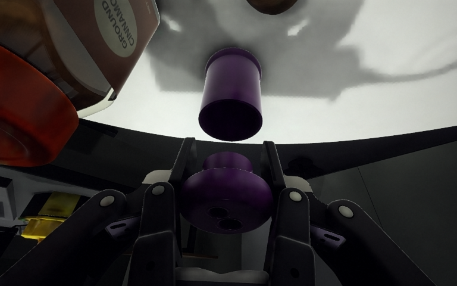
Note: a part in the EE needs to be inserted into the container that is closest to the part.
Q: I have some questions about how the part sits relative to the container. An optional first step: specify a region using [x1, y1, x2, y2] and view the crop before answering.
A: [150, 90, 330, 270]
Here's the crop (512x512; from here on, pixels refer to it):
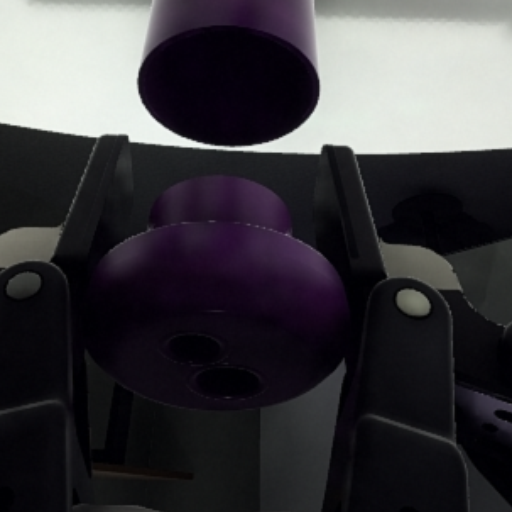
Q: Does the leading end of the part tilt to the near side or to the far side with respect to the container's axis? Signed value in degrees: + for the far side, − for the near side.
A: 13
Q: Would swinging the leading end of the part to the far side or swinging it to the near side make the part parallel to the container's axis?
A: Near side
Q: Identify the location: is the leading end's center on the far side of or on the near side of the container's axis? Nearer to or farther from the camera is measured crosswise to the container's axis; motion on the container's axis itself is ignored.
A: Far side
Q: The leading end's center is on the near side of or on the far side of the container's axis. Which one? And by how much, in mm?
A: 3.5 mm to the far side
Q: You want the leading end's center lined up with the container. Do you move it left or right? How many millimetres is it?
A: 0.1 mm right
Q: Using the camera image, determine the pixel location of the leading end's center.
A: (219, 225)
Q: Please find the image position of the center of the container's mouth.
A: (228, 95)
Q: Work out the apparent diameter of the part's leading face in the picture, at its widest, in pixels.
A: 141
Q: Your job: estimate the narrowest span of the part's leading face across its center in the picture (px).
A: 91
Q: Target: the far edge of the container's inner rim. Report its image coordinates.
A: (225, 143)
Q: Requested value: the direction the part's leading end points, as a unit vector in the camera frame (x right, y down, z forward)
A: [0.03, -0.68, 0.74]
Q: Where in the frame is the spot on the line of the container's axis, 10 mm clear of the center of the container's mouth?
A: (226, 129)
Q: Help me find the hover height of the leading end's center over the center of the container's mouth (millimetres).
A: 32.0
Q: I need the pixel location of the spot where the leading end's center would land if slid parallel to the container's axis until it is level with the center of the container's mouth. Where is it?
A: (227, 104)
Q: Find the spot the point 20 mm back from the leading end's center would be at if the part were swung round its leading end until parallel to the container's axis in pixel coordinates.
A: (214, 323)
